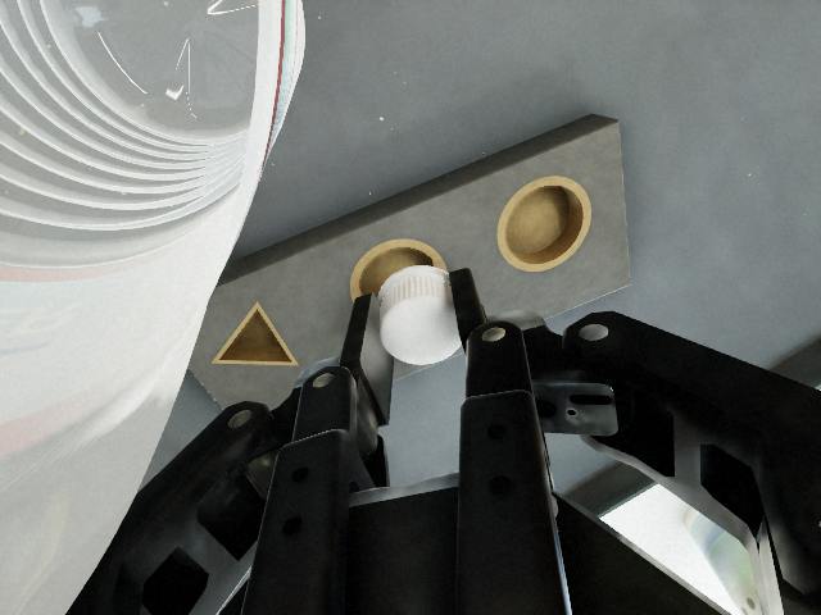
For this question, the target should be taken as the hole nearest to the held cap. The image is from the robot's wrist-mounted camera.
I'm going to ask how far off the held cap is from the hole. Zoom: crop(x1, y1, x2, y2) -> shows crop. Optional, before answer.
crop(320, 180, 500, 360)
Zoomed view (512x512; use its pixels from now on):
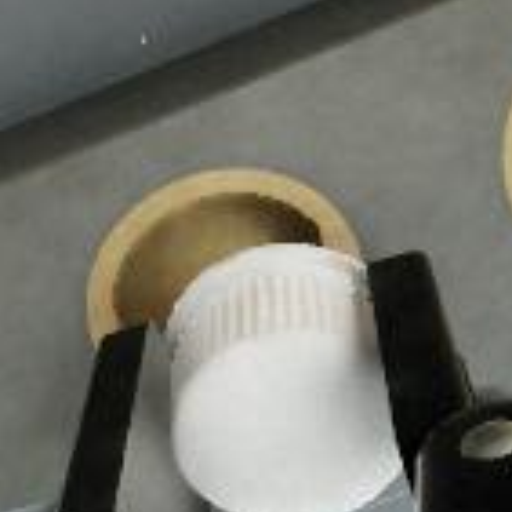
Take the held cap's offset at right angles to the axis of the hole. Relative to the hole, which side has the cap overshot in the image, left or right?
Right
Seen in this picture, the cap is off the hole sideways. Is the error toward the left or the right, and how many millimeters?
Toward the right, 4.3 mm
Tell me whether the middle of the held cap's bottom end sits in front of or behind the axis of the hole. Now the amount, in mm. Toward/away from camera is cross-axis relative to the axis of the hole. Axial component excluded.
in front, 3.4 mm
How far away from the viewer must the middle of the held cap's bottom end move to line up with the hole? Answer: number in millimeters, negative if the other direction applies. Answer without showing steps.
3.4
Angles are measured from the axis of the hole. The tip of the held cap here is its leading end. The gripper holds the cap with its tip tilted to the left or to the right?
The tip is tilted to the right.
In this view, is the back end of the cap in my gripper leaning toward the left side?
Yes
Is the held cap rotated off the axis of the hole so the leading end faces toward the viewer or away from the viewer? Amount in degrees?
toward, 2°
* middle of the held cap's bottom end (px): (285, 346)
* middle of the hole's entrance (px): (228, 301)
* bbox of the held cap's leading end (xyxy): [164, 241, 406, 440]
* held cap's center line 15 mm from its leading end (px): (292, 430)
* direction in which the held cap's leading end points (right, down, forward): [-0.03, -0.59, 0.81]
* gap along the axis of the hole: 20.7 mm
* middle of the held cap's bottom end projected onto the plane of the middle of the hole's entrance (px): (250, 266)
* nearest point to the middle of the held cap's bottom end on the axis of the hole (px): (260, 384)
